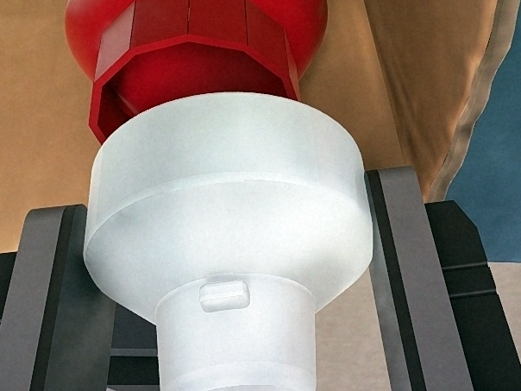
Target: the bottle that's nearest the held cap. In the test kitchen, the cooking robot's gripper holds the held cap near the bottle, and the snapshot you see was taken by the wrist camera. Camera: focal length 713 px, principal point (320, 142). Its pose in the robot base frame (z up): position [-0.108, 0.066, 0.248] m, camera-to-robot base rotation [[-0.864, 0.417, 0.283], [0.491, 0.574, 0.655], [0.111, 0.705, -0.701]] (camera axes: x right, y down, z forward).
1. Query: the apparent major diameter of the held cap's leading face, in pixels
271 px
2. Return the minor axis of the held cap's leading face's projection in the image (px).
157 px
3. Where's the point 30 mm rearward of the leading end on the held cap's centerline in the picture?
(238, 367)
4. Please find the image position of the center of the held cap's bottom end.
(230, 180)
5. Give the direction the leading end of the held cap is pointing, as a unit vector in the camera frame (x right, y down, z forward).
[-0.11, -0.78, 0.61]
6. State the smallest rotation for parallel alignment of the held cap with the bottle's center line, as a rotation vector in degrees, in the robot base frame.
[6, -3, 0]
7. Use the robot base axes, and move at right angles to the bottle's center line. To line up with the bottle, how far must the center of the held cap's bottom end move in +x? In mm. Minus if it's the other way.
4.5
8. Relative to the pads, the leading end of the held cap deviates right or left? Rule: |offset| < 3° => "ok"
ok
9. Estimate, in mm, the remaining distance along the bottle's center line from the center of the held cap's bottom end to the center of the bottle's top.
14.0 mm
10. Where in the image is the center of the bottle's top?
(197, 120)
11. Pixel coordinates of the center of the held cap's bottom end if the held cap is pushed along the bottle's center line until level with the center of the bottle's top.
(228, 118)
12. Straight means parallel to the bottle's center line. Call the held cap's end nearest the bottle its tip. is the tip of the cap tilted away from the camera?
no
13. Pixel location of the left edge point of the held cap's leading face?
(92, 183)
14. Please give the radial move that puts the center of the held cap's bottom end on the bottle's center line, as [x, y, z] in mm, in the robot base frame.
[4.5, -2.8, 0.0]
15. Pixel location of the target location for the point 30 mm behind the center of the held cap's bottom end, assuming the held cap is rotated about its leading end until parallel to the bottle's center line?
(236, 355)
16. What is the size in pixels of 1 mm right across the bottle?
6.0
